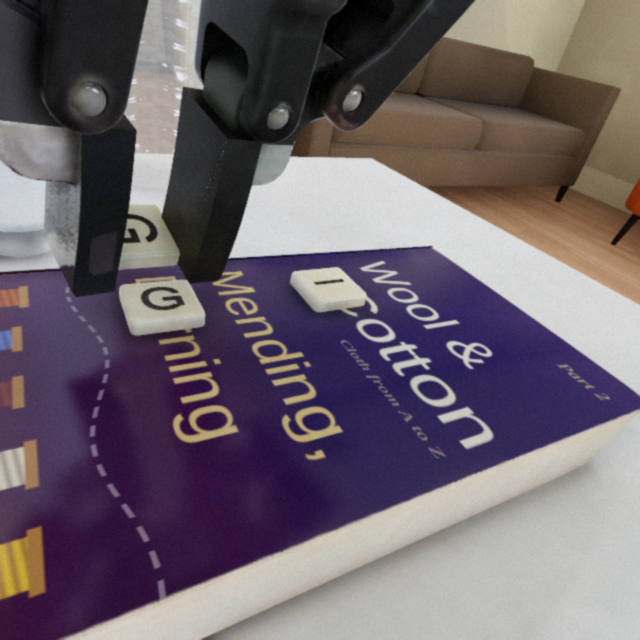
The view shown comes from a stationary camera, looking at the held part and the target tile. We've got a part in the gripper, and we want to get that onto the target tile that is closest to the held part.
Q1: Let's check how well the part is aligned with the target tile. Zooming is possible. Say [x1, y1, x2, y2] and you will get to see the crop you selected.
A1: [10, 130, 290, 410]
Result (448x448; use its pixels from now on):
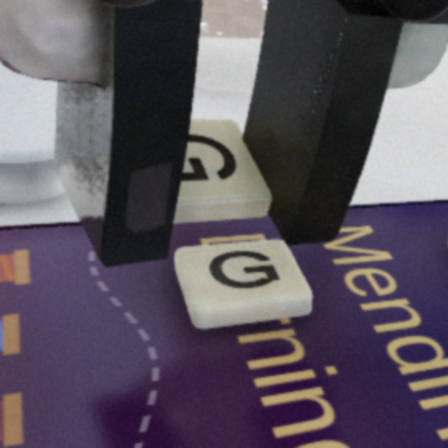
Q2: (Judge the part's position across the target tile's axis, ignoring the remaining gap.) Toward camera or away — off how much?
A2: 3 mm away from the camera.
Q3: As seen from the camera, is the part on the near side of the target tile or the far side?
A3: far
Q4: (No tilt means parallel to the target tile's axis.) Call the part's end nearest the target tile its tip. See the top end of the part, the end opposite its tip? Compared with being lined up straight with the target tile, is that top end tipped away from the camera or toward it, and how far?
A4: Toward the camera, 16 degrees.
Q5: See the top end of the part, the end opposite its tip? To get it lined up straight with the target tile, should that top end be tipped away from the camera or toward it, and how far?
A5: Away from the camera, 16 degrees.
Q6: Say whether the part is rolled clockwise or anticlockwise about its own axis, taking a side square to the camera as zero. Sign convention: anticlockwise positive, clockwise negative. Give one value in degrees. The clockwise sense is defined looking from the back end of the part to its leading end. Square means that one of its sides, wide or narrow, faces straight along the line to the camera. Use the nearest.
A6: +24
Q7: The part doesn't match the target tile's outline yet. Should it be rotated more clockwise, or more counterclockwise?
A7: It should be rotated more clockwise.
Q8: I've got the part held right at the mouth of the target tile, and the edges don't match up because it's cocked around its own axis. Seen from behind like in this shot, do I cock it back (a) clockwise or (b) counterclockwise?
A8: a
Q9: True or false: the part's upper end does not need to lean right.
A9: true
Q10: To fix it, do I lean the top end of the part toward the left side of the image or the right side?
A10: Left side
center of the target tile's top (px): (242, 269)
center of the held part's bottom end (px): (192, 177)
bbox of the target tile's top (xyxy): [172, 236, 316, 309]
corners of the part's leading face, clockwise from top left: (109, 137), (232, 136), (271, 217), (144, 226)
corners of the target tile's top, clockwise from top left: (172, 245), (285, 236), (316, 294), (192, 309)
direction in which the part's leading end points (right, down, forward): [-0.42, 0.62, 0.66]
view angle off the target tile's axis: 57°
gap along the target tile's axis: 15 mm
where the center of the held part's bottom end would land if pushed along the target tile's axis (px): (195, 259)
